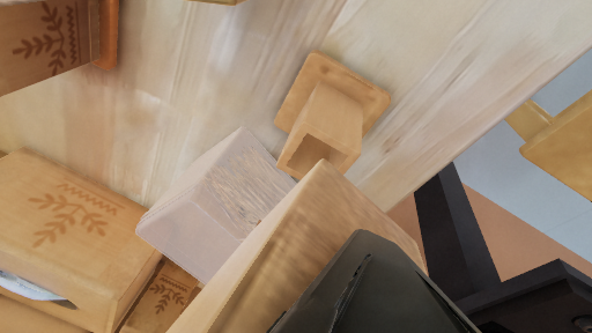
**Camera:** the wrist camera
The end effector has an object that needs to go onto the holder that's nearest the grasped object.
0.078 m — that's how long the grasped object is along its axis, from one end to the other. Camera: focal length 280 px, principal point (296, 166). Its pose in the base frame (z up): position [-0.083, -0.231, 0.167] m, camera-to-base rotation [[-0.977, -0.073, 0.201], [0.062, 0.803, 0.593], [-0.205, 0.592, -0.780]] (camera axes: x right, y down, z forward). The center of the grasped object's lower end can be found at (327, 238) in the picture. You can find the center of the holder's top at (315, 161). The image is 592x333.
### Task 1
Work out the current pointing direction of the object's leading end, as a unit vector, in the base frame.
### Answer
[-0.02, 0.38, -0.92]
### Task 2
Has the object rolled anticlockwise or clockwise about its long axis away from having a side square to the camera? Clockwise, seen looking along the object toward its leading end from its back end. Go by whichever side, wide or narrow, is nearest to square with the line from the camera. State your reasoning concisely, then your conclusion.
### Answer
Across its leading end, its midline runs from (283, 197) to (371, 278)
Square to the camera, that would run from (271, 221) to (387, 256)
So it's rolled about 29° clockwise
Answer: clockwise
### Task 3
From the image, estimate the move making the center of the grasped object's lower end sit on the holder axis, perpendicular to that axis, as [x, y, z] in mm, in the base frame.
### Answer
[10.6, -2.3, 0.0]
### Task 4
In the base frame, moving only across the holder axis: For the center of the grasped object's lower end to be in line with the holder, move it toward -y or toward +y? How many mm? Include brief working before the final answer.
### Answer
Move to the right ≈ -10.9 mm, along [-0.99, 0.16, 0.00]
Move further from the camera ≈ -0.6 mm, along [0.16, 0.99, 0.00]
y: -10.9 × 0.16 + -0.6 × 0.99 = -2.3 mm
Answer: 2.3 mm -y
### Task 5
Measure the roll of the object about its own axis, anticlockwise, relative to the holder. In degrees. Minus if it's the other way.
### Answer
-8
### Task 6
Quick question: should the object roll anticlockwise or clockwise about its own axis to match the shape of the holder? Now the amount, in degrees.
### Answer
8 deg anticlockwise
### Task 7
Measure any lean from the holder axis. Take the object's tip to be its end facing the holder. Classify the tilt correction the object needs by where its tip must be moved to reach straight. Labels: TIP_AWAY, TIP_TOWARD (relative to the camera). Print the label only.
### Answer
TIP_TOWARD
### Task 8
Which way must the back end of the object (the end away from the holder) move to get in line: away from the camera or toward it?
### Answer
Away from the camera
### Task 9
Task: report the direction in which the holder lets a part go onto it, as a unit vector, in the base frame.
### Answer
[0.00, 0.00, -1.00]
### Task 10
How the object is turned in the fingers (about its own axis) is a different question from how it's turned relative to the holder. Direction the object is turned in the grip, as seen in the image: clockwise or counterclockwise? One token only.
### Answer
clockwise
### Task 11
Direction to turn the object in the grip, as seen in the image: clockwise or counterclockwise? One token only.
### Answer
counterclockwise
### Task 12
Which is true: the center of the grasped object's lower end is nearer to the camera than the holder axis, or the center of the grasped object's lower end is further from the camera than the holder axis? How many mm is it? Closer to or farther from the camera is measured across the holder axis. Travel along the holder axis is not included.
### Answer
0.6 mm further
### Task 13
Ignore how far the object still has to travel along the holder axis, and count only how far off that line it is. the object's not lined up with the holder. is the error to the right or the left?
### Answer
to the right
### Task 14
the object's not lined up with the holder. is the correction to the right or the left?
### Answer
to the left
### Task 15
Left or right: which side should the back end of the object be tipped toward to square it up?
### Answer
Right
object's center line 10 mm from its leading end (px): (323, 253)
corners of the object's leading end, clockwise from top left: (323, 155), (417, 243), (331, 309), (249, 233)
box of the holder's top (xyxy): [274, 120, 362, 195]
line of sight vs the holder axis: 37 deg
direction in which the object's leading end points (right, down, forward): [0.23, -0.24, 0.94]
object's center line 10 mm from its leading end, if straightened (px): (323, 262)
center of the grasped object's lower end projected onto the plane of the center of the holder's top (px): (338, 166)
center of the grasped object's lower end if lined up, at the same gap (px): (298, 230)
